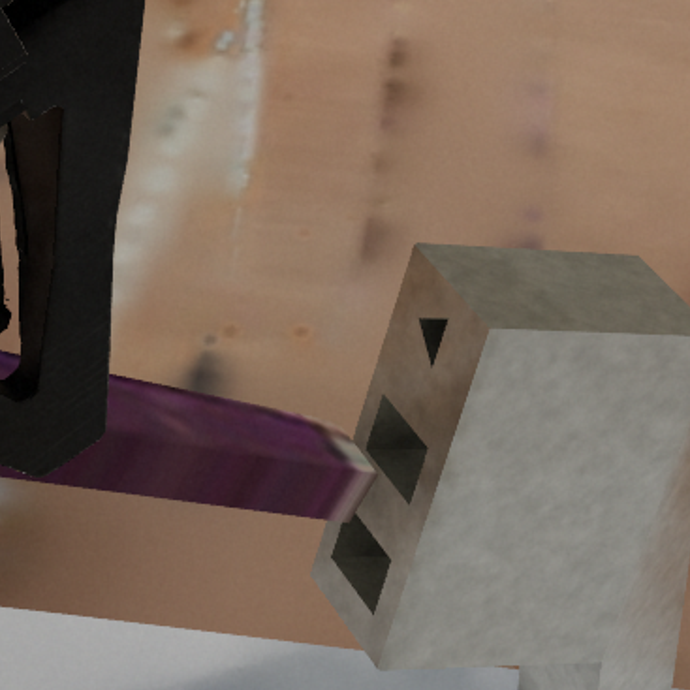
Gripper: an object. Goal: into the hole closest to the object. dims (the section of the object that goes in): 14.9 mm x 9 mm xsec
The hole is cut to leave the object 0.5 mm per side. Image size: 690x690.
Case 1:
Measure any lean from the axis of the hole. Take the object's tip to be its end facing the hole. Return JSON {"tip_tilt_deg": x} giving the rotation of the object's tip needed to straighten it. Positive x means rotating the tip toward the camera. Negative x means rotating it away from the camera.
{"tip_tilt_deg": 13}
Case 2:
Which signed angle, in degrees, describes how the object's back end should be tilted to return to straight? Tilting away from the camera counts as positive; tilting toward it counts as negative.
+13°
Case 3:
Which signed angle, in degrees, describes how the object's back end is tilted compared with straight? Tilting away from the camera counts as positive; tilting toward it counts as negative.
-13°
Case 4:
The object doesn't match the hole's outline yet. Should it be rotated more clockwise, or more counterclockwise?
It should be rotated more counterclockwise.
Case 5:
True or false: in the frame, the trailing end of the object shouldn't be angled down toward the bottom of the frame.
False
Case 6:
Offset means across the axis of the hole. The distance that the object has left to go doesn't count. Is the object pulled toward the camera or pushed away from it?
pushed
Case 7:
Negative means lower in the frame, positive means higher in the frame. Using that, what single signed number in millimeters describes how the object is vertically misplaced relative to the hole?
-3.6 mm
